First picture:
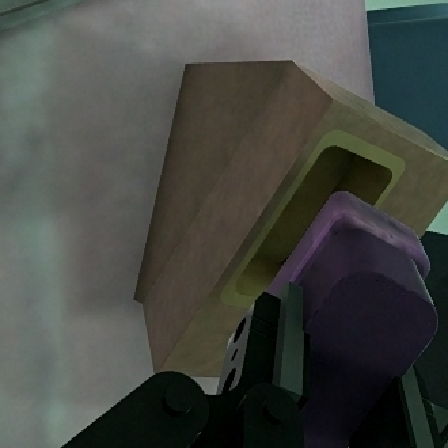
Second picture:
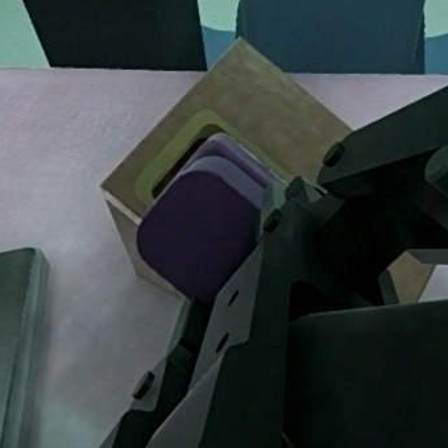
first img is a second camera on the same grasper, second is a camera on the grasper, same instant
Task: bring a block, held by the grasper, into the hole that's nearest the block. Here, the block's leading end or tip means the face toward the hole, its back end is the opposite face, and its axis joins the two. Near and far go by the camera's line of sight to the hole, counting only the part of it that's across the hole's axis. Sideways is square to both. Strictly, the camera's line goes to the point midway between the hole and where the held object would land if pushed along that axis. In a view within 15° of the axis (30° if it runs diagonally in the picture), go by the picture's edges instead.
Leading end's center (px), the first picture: (325, 286)
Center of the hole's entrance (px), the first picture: (315, 230)
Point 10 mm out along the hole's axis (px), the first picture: (326, 248)
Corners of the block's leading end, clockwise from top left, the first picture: (336, 184), (421, 233), (315, 378), (232, 337)
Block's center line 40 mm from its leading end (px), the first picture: (336, 382)
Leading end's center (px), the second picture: (262, 226)
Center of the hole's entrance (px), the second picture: (247, 210)
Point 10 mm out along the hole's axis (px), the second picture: (253, 207)
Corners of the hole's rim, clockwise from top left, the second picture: (209, 118), (341, 226), (288, 309), (145, 192)
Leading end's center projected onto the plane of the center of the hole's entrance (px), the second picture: (246, 231)
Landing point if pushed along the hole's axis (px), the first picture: (295, 236)
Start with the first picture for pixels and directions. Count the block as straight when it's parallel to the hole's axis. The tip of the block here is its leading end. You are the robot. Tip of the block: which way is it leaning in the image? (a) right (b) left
a
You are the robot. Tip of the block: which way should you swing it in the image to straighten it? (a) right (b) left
b
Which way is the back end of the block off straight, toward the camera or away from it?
Toward the camera, by 23°.
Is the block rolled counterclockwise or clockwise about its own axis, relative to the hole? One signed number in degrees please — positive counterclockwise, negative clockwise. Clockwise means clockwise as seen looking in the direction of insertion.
0
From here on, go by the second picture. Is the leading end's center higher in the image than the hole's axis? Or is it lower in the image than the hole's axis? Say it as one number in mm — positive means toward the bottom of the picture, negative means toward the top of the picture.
+7.7
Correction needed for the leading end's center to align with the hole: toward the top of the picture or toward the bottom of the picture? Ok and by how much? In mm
Up, 7.7 mm
